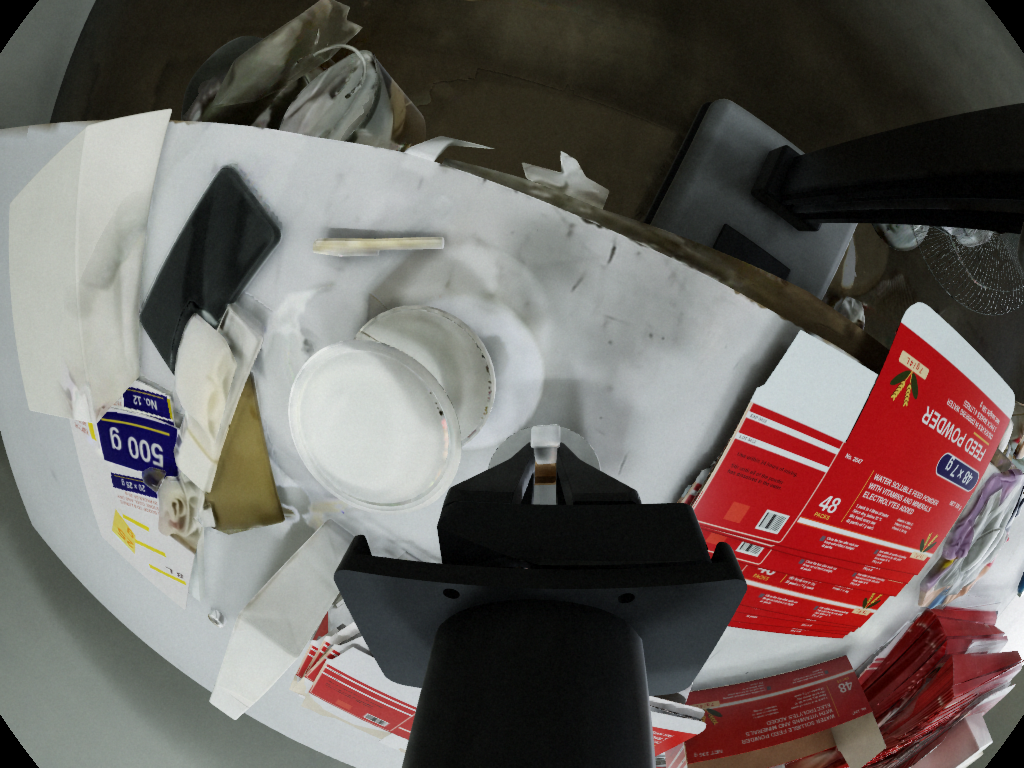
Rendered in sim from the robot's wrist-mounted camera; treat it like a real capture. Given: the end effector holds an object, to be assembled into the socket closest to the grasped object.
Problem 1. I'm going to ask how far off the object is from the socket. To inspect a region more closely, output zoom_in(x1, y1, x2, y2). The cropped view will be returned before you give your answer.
zoom_in(480, 390, 590, 500)
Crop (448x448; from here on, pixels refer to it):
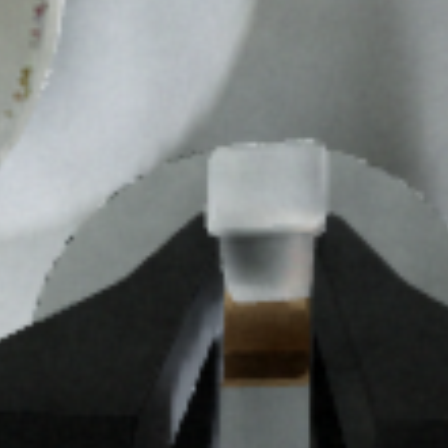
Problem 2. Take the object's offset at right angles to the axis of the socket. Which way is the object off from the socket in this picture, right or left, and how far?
Right, 2 mm
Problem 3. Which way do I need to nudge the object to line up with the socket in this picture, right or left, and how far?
Left, 2 mm
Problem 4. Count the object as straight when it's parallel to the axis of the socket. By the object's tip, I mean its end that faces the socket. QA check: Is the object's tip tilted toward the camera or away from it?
The tip is tilted 9° away from the camera.
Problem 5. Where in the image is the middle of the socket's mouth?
[259, 338]
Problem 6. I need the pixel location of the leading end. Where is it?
[270, 266]
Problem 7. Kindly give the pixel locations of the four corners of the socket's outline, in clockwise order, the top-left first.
[209, 298], [311, 297], [310, 379], [206, 380]
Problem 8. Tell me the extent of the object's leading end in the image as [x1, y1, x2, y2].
[231, 226, 310, 306]
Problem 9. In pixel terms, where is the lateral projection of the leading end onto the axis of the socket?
[250, 271]
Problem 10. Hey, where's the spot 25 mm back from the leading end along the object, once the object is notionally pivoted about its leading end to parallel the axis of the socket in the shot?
[258, 155]
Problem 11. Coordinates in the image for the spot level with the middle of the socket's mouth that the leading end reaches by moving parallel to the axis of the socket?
[277, 333]
